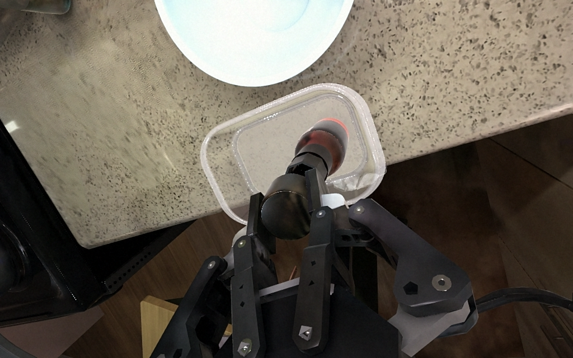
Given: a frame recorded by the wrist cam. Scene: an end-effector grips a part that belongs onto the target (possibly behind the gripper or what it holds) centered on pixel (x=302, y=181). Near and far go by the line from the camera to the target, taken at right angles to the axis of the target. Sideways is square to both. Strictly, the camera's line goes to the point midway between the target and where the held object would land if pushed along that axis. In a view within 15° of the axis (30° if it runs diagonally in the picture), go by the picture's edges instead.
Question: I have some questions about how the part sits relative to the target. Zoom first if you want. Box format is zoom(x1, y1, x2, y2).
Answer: zoom(240, 140, 340, 240)
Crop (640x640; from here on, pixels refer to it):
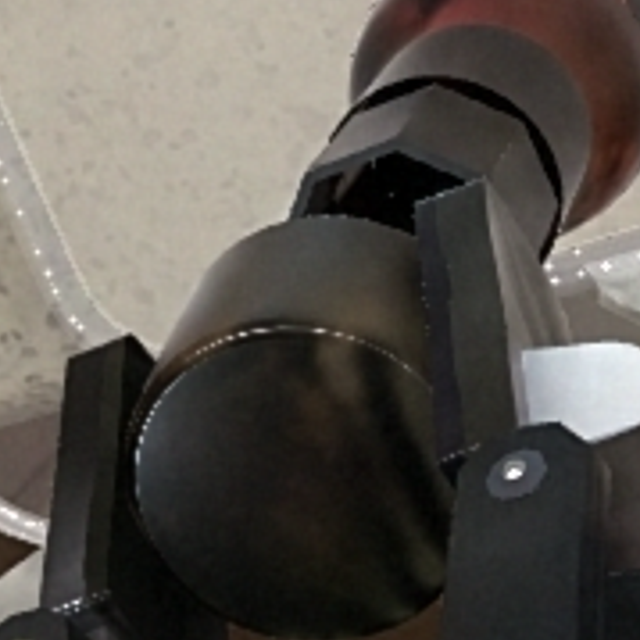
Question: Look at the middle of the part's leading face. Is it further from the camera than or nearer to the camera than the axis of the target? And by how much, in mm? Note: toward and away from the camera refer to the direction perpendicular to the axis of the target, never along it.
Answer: Further, 5.9 mm
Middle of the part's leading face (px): (337, 368)
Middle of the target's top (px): (400, 263)
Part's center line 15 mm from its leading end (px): (318, 438)
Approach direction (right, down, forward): [0.26, -0.34, 0.90]
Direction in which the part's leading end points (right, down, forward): [0.14, -0.38, 0.91]
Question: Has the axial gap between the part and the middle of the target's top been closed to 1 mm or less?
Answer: No
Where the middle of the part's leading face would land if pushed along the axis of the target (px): (376, 305)
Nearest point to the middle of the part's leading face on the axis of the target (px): (363, 324)
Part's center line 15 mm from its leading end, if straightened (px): (299, 431)
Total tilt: 7°
